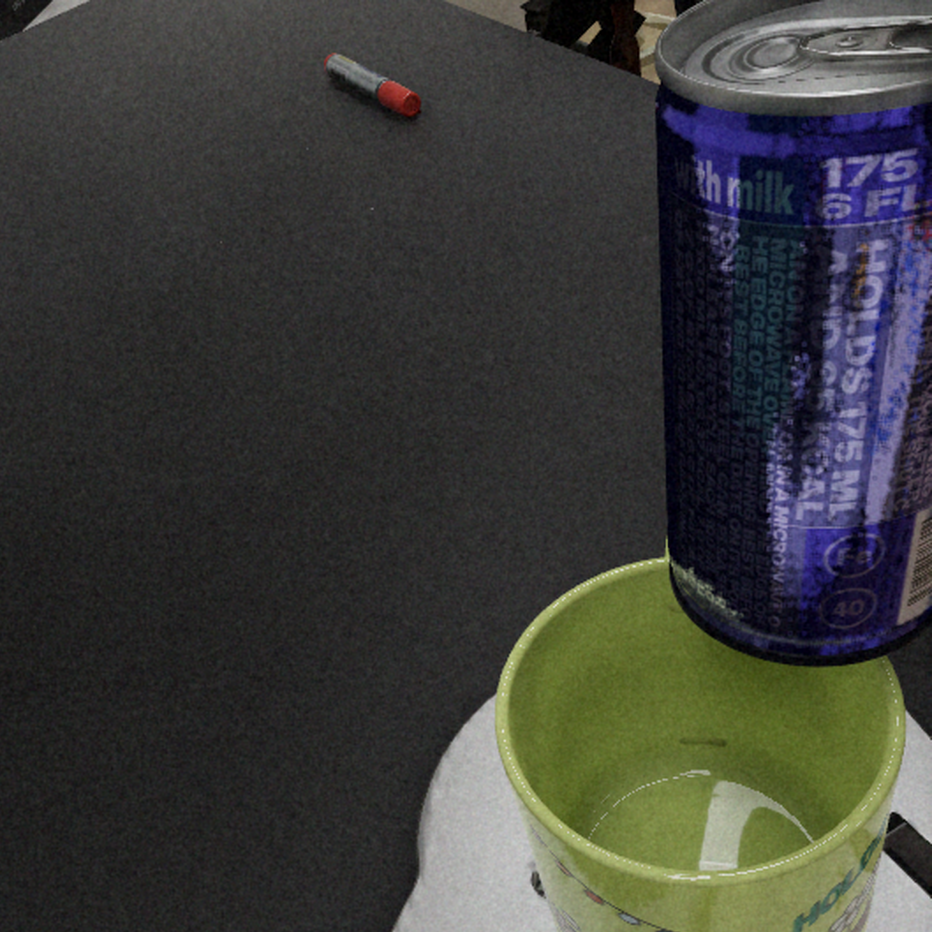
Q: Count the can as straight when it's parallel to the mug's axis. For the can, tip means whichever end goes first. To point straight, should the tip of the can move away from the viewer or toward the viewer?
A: away
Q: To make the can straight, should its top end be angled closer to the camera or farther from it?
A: It should be angled closer to the camera.
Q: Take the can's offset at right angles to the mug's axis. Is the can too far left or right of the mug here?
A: right
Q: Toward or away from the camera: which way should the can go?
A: Toward the camera
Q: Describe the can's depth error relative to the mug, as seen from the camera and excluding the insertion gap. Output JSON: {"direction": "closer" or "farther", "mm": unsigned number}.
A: {"direction": "farther", "mm": 13}
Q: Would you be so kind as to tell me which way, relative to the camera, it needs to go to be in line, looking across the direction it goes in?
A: Toward the camera
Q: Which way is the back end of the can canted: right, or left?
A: It's canted right.
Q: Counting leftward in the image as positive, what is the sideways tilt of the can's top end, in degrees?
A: -1.7°
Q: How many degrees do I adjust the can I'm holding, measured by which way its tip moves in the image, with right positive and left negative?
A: 1.7°
